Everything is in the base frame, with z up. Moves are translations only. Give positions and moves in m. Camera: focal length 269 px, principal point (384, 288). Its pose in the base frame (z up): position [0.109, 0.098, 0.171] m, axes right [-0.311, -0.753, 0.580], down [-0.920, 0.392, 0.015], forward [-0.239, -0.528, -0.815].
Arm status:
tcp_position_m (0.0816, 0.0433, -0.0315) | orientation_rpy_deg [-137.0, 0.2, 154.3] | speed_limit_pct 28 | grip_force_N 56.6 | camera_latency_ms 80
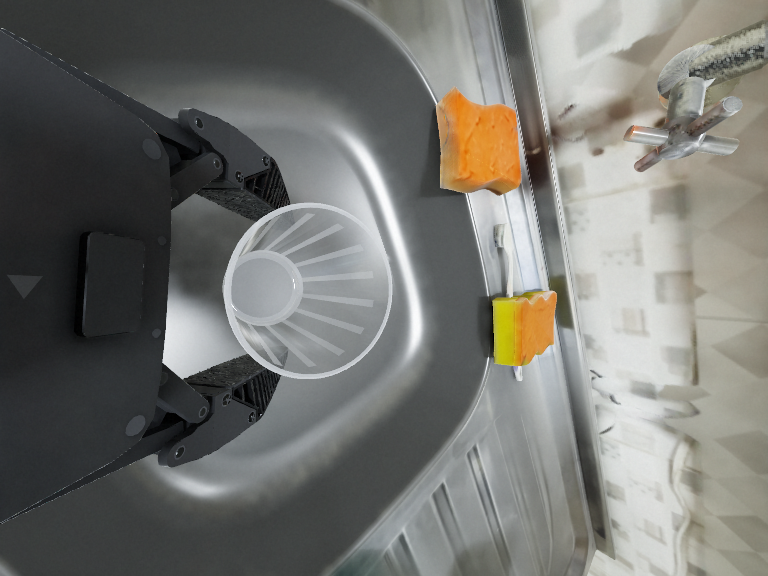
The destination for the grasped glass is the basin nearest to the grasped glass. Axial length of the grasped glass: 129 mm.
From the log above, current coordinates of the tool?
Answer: (0.0816, 0.0433, -0.0315)
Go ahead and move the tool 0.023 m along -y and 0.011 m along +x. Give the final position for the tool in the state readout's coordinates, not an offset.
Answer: (0.0926, 0.0203, -0.0315)
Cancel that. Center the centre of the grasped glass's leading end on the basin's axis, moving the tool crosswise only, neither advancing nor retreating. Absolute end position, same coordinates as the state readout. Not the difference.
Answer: (0.0732, 0.0214, -0.0315)
